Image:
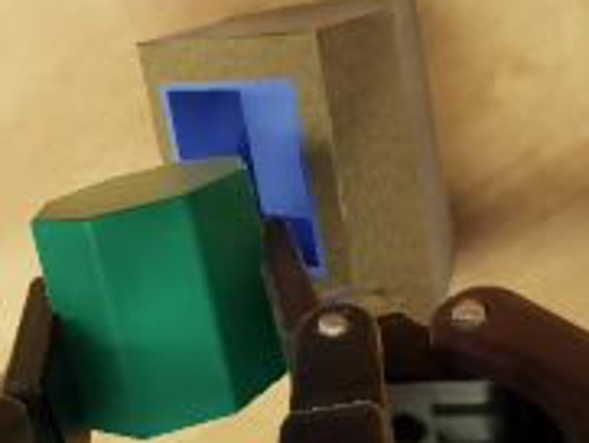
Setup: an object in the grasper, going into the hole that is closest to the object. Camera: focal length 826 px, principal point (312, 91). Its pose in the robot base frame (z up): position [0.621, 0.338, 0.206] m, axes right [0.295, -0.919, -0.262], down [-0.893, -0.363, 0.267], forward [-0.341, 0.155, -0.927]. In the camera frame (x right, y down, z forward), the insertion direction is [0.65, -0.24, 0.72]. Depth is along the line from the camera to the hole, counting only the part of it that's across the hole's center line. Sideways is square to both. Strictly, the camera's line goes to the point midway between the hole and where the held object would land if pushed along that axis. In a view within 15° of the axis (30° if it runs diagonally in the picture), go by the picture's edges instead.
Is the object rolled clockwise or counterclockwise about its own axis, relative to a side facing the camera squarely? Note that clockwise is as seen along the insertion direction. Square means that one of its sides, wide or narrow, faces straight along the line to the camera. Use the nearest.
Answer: Clockwise
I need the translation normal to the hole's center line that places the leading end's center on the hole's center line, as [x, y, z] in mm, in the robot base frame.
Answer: [2.3, 14.3, -5.8]
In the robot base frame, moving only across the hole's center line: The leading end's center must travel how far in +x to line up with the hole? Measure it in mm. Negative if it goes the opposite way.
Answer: 2.3
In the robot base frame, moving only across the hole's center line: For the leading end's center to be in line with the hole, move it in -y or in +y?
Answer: +y
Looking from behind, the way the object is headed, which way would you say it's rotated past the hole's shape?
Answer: Counterclockwise.
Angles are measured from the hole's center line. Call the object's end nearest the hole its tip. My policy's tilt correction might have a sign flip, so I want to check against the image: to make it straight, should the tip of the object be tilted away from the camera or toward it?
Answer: The tip should be tilted toward the camera.
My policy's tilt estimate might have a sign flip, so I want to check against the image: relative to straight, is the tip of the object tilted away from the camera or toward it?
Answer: The tip is tilted away from the camera.
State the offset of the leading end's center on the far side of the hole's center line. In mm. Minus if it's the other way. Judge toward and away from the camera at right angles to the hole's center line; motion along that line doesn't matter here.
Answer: -8.2
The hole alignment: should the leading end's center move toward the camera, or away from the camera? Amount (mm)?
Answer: Away, 8.2 mm
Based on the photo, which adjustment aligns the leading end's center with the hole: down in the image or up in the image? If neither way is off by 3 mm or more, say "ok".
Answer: Up
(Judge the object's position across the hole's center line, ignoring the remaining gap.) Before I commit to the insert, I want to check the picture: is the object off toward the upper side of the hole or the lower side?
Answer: It's off toward the lower side in the picture.
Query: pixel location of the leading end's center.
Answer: (233, 247)
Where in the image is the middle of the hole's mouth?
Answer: (238, 174)
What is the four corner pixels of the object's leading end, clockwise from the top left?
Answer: (179, 159), (246, 153), (289, 338), (221, 332)
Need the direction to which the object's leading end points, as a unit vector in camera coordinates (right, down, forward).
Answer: [0.58, -0.21, 0.79]
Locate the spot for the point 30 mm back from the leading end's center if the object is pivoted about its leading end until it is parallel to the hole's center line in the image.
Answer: (109, 313)
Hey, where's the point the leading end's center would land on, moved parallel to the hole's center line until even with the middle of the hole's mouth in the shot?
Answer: (286, 218)
